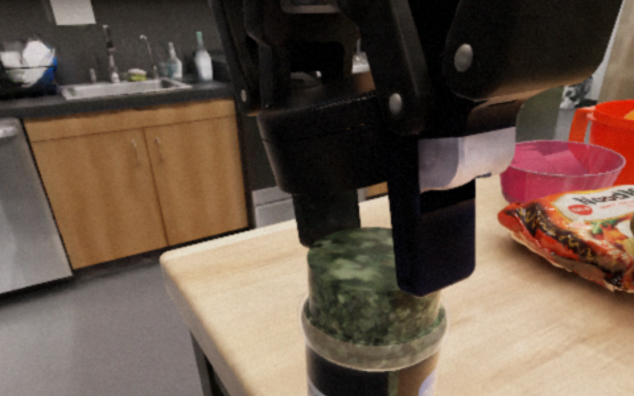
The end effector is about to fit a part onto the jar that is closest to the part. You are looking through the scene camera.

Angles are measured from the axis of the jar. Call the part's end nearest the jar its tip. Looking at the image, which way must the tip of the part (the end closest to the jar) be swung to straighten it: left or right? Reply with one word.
left
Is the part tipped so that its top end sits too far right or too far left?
left
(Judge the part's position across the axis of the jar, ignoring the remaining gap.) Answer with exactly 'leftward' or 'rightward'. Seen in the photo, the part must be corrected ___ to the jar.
rightward
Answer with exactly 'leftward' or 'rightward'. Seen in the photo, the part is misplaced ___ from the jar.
leftward
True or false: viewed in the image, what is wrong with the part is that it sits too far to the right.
False
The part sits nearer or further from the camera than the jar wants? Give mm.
Further, 2.4 mm.
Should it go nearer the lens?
Yes
